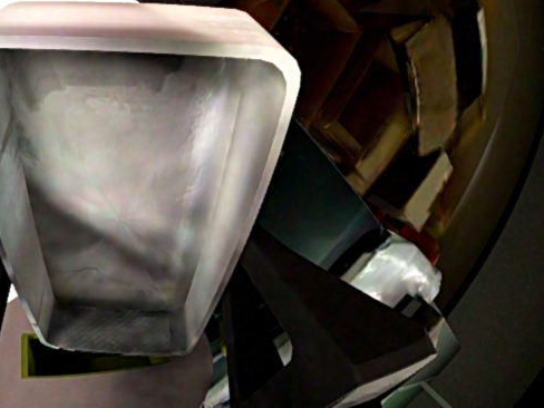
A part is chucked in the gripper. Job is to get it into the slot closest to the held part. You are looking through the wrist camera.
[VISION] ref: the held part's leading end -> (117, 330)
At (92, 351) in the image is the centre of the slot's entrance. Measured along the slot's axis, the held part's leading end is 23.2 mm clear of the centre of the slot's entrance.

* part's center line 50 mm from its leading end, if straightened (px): (118, 252)
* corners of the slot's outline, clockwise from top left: (27, 335), (149, 324), (163, 361), (27, 376)

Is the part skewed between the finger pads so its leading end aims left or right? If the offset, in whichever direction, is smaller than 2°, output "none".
none

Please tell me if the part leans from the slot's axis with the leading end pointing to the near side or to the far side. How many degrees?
far side, 15°

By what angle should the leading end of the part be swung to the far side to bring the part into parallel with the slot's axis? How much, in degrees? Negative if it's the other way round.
-15

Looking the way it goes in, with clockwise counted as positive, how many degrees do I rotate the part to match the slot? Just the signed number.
-14

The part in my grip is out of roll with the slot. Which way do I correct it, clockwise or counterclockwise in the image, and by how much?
Counterclockwise, by 14°.
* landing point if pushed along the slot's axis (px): (117, 355)

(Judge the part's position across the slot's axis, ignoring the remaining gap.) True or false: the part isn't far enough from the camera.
True

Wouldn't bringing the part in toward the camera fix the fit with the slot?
No
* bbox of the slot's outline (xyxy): [27, 324, 163, 376]

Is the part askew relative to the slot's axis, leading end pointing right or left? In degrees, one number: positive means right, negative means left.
1
